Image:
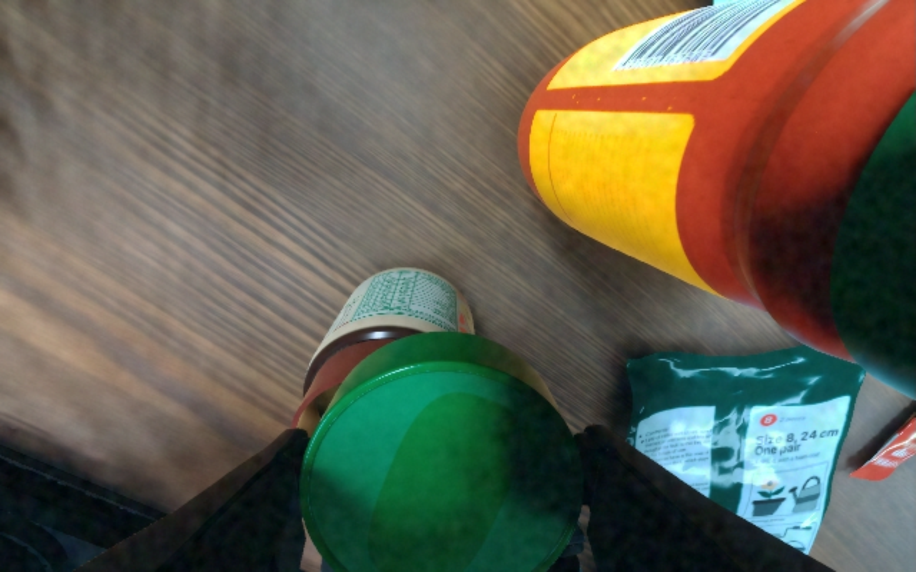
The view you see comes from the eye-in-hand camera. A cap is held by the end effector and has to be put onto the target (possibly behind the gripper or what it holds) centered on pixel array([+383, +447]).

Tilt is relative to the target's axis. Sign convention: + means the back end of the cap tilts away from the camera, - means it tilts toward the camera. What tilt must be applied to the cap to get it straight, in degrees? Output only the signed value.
+13
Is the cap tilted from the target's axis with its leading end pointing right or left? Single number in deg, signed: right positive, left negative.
1
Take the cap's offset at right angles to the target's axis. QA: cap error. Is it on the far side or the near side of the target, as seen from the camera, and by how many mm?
Near side, 14.7 mm
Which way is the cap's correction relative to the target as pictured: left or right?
Left
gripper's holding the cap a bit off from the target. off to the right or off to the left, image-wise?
to the right
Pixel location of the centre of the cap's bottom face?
x=443, y=444
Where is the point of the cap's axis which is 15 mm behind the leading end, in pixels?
x=443, y=480
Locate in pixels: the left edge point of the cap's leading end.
x=324, y=431
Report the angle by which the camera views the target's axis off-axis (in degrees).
47
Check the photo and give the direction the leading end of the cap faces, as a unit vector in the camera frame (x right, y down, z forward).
[-0.03, -0.18, 0.98]
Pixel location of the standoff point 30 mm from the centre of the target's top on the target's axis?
x=363, y=542
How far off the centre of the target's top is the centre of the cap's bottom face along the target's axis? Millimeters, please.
10.5 mm
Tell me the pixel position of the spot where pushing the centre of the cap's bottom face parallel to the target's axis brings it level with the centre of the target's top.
x=444, y=417
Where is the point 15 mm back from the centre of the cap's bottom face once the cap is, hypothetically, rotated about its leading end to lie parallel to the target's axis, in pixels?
x=442, y=491
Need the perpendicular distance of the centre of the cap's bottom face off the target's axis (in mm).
23.2
